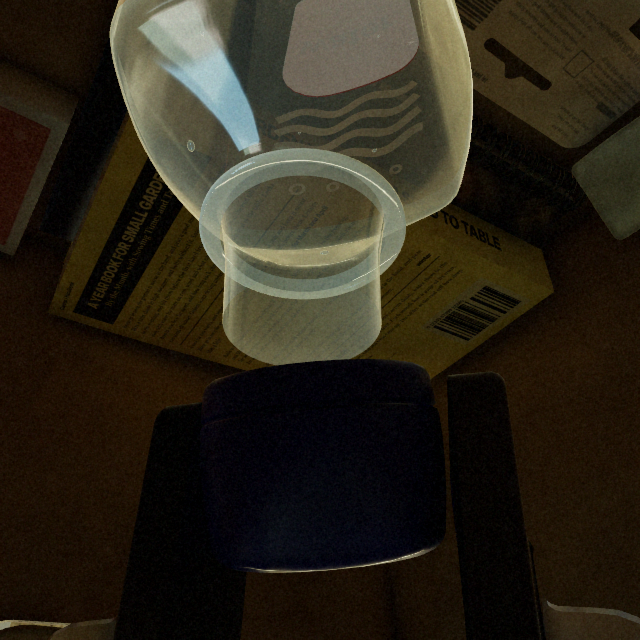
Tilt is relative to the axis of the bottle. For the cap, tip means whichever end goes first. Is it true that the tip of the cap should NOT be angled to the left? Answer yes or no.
yes
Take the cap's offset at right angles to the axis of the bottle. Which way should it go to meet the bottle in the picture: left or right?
Left
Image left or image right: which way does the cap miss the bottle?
Image right
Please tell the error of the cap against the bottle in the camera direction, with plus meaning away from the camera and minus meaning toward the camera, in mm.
-0.6 mm
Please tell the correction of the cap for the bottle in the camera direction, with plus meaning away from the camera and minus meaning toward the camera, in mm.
+0.6 mm
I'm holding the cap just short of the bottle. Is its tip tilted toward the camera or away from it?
Toward the camera.
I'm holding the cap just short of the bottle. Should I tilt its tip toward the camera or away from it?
Away from the camera.
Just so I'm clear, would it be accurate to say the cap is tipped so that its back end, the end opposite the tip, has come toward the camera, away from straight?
No
